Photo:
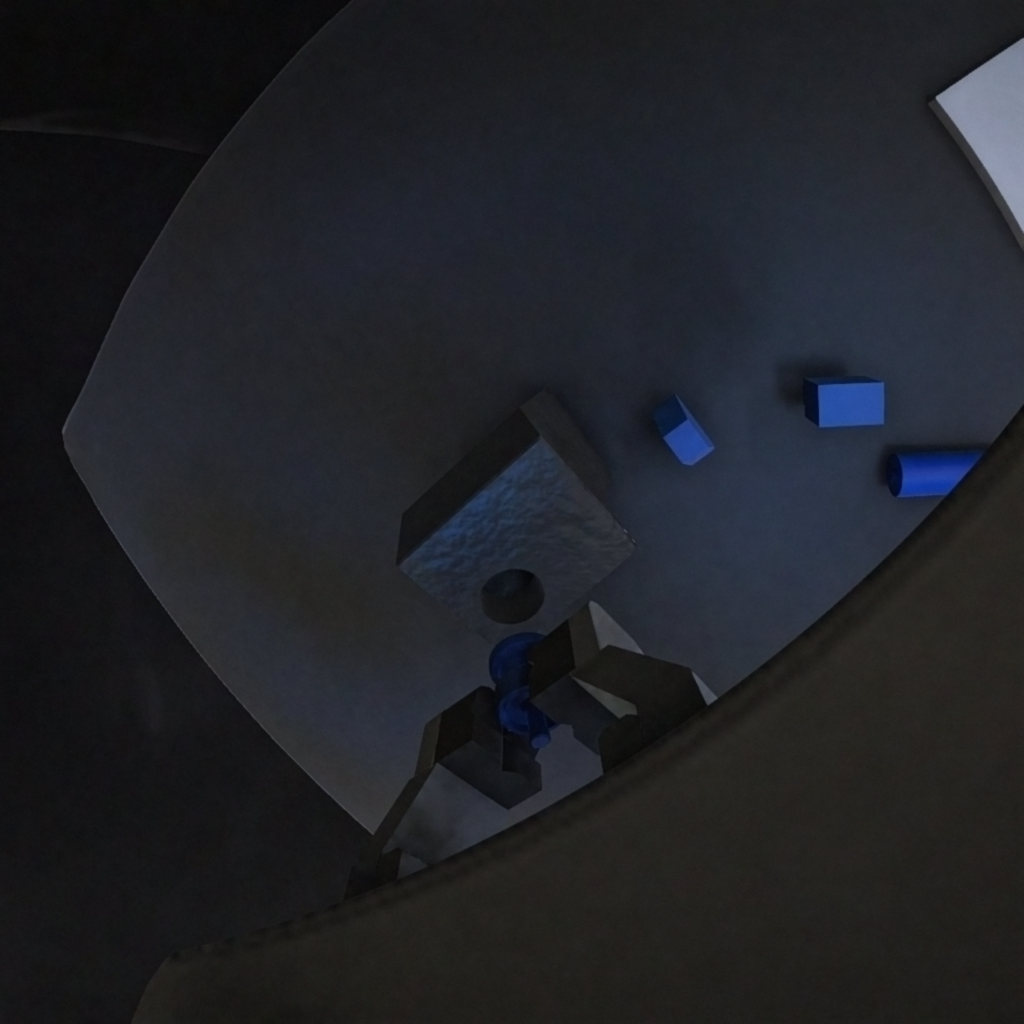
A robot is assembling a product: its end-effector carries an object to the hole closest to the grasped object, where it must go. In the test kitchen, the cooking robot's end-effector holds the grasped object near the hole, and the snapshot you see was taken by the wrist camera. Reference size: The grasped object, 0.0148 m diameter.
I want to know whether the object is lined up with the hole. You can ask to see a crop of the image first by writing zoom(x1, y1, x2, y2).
zoom(330, 490, 640, 800)
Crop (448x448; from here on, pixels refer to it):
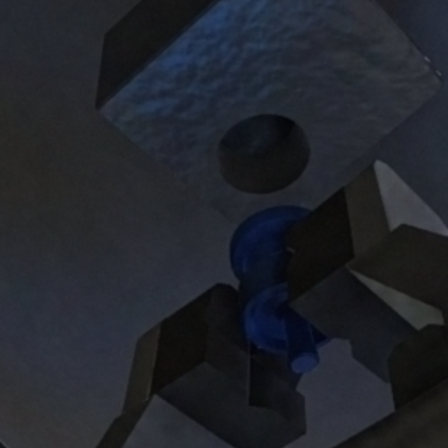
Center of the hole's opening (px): (263, 155)
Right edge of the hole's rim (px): (309, 143)
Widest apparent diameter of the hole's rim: 95 px
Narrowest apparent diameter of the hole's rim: 79 px
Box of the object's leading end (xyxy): [229, 203, 333, 281]
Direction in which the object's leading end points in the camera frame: [-0.09, -0.42, 0.90]
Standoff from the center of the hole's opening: 25.6 mm
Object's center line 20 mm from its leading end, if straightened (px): (307, 345)
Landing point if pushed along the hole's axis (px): (257, 149)
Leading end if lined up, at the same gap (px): (288, 250)
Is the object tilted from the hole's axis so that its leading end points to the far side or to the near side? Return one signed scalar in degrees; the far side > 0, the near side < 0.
-1.3
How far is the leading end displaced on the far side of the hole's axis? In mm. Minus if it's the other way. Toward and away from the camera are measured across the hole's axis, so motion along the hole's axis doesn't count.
-1.4
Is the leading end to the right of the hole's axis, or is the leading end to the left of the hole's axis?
Left
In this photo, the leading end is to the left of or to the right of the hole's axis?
Left
